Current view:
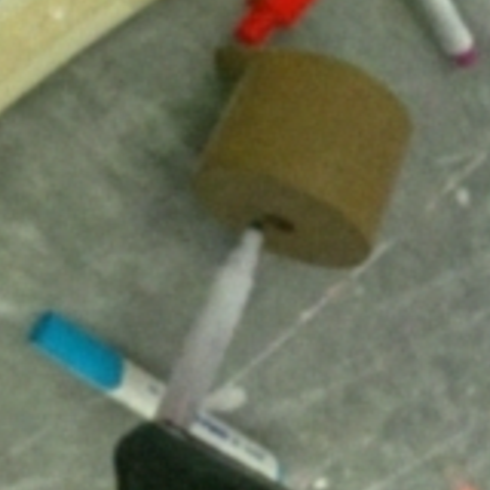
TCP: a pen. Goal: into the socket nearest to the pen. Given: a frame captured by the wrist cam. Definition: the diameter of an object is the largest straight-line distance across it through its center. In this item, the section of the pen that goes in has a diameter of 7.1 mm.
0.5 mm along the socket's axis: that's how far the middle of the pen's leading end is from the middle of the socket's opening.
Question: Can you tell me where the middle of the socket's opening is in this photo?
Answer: [278, 223]
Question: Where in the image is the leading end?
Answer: [259, 221]
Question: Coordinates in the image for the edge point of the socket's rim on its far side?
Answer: [276, 228]
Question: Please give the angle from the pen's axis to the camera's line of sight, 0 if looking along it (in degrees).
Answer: 66 degrees
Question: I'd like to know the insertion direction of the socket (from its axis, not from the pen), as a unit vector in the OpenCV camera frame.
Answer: [0.40, -0.89, 0.21]
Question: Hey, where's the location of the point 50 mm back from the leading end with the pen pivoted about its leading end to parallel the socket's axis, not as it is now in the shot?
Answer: [177, 403]
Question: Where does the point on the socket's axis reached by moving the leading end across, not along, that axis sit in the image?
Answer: [278, 224]
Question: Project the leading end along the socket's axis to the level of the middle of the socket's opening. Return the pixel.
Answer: [260, 220]
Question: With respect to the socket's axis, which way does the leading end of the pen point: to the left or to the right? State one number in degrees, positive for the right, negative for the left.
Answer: -1
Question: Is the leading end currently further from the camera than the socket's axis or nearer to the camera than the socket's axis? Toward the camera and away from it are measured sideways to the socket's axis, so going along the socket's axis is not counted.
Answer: Further
